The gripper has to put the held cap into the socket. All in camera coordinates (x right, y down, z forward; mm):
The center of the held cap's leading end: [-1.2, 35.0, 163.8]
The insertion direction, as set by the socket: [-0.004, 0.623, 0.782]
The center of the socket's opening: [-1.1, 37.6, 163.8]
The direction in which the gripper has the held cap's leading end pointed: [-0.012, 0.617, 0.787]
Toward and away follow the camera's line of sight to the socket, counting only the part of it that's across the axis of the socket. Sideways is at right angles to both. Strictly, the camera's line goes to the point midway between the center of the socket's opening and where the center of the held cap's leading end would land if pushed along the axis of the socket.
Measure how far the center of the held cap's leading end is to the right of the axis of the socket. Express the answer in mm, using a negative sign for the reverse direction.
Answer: -0.1
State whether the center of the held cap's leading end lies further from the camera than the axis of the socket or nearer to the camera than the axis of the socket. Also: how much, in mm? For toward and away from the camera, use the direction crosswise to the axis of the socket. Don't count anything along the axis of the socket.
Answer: Further, 2.1 mm
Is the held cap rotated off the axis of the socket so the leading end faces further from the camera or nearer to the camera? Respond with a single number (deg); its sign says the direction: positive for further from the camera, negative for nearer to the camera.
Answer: 0
